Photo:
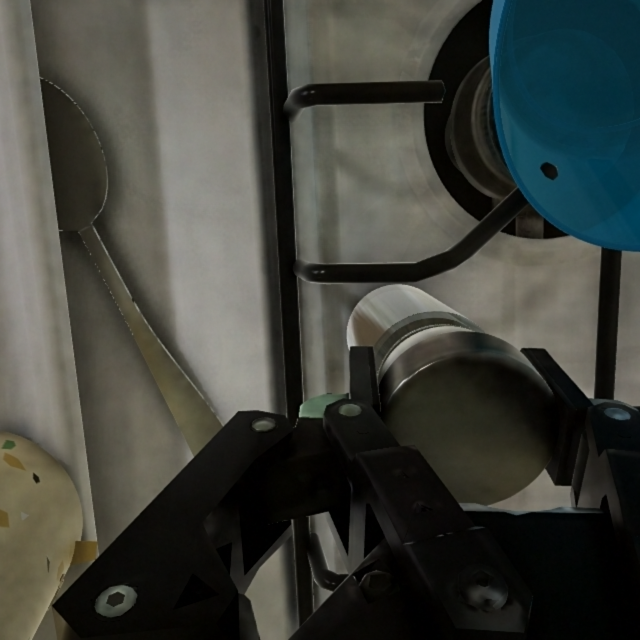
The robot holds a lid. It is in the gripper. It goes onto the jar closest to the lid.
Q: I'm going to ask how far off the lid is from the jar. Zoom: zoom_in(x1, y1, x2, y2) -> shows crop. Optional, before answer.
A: zoom_in(240, 210, 530, 500)
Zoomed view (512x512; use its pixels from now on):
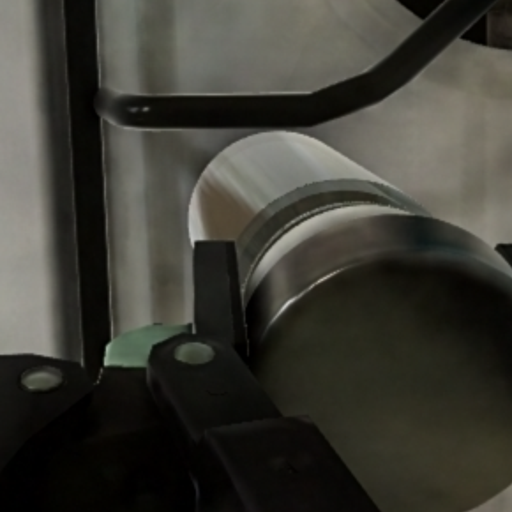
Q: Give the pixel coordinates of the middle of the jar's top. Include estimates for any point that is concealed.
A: [369, 336]
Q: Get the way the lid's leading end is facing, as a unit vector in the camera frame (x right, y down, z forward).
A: [0.02, -0.35, 0.94]
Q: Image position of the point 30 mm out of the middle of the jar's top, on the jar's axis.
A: [428, 411]
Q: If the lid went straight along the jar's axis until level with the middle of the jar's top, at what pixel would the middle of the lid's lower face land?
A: [372, 335]
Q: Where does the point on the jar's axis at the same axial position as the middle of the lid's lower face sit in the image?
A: [380, 349]
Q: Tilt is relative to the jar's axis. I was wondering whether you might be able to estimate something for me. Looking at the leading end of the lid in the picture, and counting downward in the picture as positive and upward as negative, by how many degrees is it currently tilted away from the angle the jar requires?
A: -10.1°
